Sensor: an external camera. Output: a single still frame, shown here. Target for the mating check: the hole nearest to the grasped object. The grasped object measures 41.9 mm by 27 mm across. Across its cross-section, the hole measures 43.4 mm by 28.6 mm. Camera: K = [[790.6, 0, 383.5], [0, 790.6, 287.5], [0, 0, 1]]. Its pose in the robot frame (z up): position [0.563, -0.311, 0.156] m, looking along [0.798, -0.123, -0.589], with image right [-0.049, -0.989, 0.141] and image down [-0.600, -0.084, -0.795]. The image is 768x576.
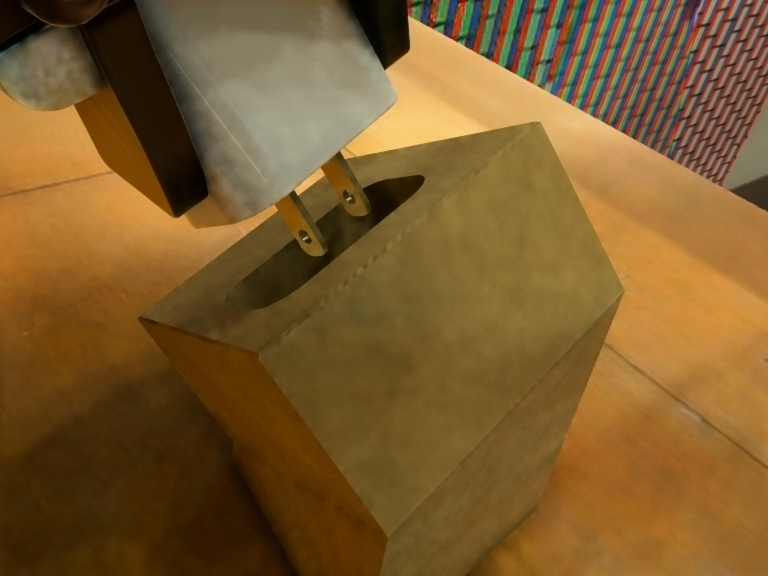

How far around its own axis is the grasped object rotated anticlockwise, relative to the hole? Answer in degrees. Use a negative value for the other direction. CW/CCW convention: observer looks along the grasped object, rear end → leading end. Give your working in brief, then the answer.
Across its leading end, its midline runs from (317, 256) to (365, 212)
Matched to the hole, that would run from (314, 256) to (368, 211)
So it's rolled about 9° anticlockwise
Answer: 9

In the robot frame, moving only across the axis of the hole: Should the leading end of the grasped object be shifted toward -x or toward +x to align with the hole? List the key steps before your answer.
Move to the right ≈ -3.4 mm, along [0.30, -0.79, 0.54]
Move away from the viewer ≈ 5.3 mm, along [0.93, 0.11, -0.36]
x: -3.4 × 0.3 + 5.3 × 0.93 = 3.9 mm
Answer: +x

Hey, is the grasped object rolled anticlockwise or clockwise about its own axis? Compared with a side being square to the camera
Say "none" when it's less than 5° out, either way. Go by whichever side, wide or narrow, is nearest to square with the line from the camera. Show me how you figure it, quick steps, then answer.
Across its leading end, its midline runs from (317, 256) to (365, 212)
Square to the camera, that would run from (309, 253) to (374, 214)
So it's rolled about 33° anticlockwise
Answer: anticlockwise

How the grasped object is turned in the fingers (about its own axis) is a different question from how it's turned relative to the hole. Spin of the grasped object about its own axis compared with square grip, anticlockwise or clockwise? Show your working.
Across its leading end, its midline runs from (317, 256) to (365, 212)
Square in the fingers, that would run from (314, 256) to (368, 211)
So it's rolled about 9° anticlockwise
Answer: anticlockwise

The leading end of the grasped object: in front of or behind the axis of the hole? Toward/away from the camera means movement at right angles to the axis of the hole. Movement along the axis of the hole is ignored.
in front

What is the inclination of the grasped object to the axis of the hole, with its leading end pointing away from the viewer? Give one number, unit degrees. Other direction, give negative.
3

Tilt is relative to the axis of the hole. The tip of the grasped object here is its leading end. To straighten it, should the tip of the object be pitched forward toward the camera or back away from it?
The tip should be pitched forward toward the camera.

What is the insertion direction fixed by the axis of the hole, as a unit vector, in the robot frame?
[-0.23, -0.60, -0.76]

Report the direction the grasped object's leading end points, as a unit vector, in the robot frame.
[-0.18, -0.58, -0.79]

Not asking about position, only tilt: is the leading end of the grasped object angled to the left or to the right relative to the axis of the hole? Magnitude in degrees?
left, 1°
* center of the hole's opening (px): (323, 239)
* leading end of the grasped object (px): (341, 233)
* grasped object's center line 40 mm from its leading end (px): (222, 38)
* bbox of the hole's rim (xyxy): [224, 175, 424, 309]
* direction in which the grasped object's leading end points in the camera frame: [0.47, 0.79, 0.40]
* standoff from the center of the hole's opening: 0.4 mm
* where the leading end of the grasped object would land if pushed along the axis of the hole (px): (342, 235)
